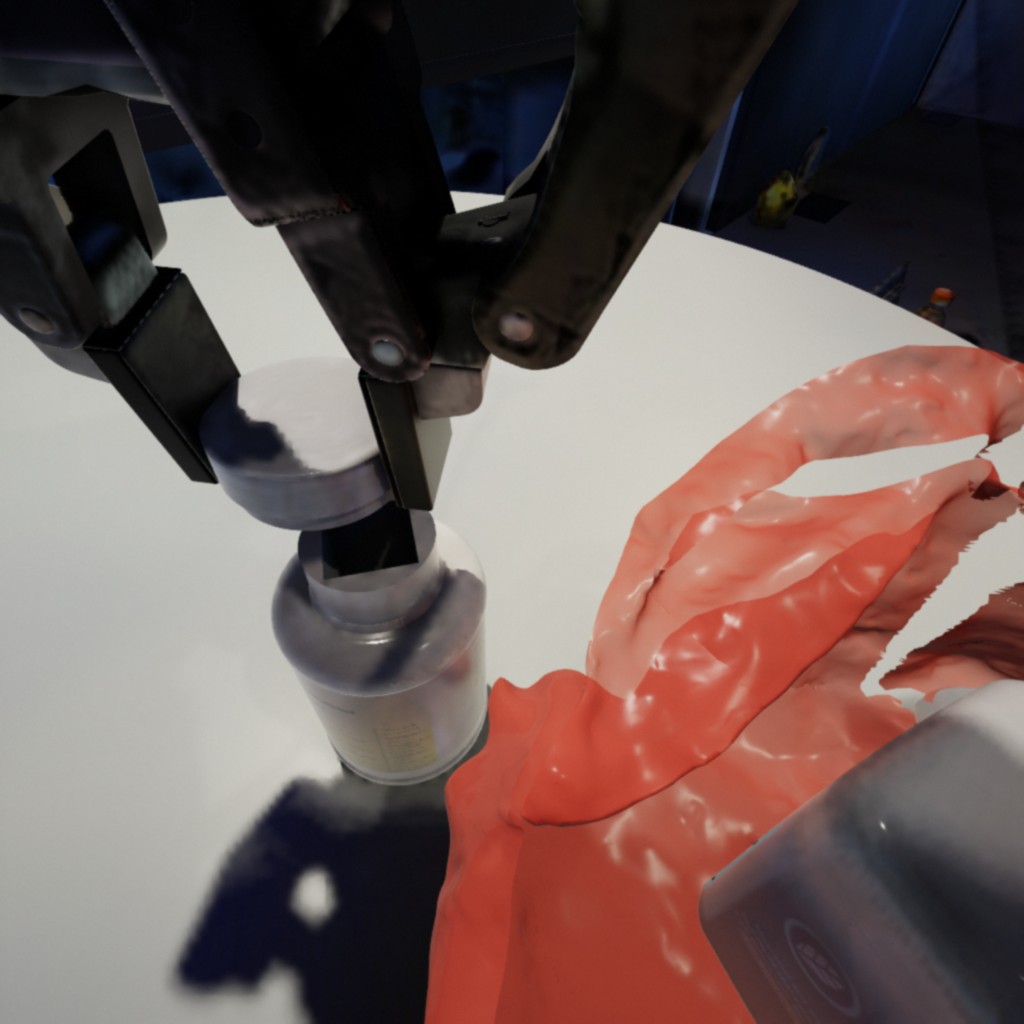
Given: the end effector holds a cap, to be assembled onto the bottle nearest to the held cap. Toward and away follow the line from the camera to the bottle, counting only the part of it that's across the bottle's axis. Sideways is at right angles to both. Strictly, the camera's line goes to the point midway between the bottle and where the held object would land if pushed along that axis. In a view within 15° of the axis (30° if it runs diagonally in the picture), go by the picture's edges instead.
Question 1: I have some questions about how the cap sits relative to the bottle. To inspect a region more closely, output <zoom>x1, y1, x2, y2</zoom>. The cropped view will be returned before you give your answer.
<zoom>160, 280, 510, 630</zoom>
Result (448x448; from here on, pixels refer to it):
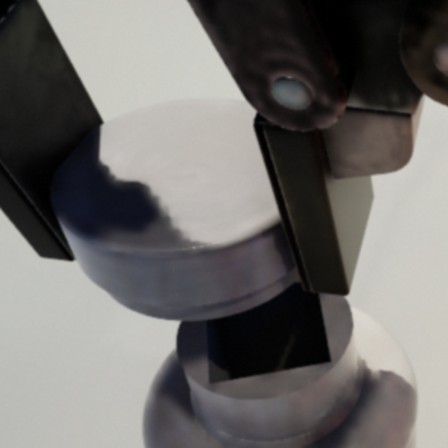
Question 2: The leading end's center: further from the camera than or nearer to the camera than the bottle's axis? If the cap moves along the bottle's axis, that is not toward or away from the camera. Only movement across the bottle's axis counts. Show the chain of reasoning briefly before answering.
Leading end at (209, 240), bottle at (266, 328)
Gap along the axis ≈ 17.9 mm
Pushed straight on, it lands at (229, 311)
Its miss has a component of 24.8 px further from the camera
Scale that way ≈ 3.96 px/mm
Offset = 24.8 / 3.96 = 6.3 mm
Answer: Further
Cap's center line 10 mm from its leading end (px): (196, 194)
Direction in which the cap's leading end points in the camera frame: [-0.04, 0.69, 0.72]
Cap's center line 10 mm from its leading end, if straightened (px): (195, 194)
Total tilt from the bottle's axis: 1°
